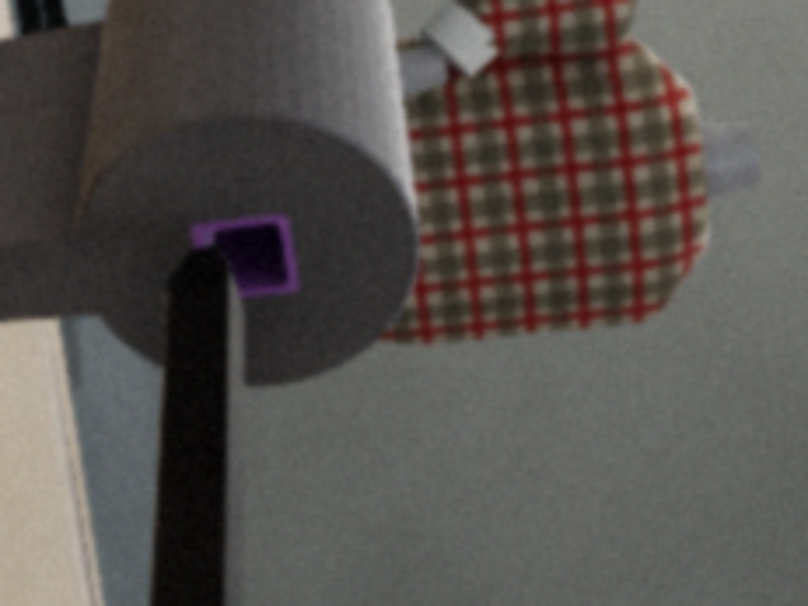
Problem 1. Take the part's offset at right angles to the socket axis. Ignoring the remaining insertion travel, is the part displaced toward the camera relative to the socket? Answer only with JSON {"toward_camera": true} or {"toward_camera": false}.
{"toward_camera": true}

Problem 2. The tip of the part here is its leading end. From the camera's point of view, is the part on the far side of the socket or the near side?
The near side

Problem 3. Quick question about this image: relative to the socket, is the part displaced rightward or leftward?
It's displaced leftward.

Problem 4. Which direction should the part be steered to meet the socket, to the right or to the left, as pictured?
It should be steered to the right.
